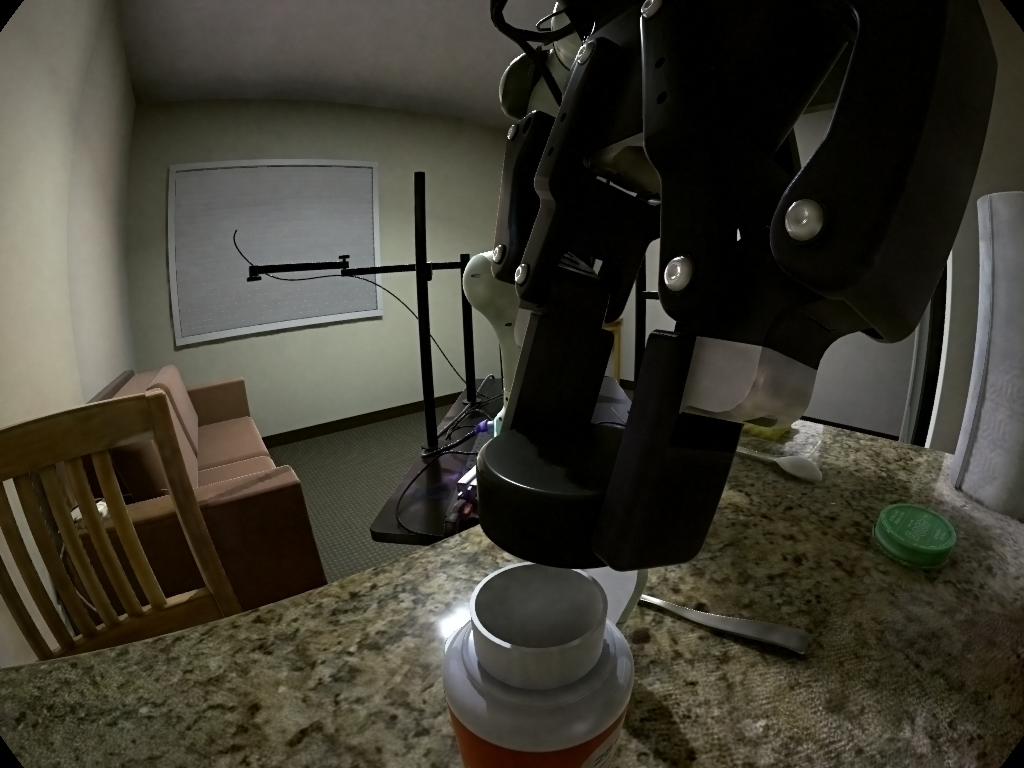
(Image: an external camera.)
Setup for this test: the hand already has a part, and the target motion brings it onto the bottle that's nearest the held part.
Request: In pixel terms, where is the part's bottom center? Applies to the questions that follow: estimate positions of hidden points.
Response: (572, 513)
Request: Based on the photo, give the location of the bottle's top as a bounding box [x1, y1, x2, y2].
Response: [469, 561, 606, 652]
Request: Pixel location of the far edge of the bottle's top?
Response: (541, 560)
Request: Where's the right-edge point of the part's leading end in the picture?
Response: (664, 512)
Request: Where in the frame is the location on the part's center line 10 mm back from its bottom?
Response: (575, 471)
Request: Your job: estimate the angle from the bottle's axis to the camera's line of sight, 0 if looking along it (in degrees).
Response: 47°
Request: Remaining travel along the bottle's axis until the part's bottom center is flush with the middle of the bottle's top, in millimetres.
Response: 22 mm
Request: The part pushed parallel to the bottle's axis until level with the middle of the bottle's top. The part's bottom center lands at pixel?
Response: (569, 589)
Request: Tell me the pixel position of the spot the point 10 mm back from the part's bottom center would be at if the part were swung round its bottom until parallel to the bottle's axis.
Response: (574, 471)
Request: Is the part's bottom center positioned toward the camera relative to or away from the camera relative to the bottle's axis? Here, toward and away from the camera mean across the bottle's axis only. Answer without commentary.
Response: away
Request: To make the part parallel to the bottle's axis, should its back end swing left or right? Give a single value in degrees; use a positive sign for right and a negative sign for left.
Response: -1
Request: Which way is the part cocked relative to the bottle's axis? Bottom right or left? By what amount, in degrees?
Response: left, 1°
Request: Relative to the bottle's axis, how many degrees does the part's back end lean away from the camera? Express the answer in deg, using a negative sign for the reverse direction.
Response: 1
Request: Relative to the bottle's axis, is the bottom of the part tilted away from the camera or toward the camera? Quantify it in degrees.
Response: toward, 1°
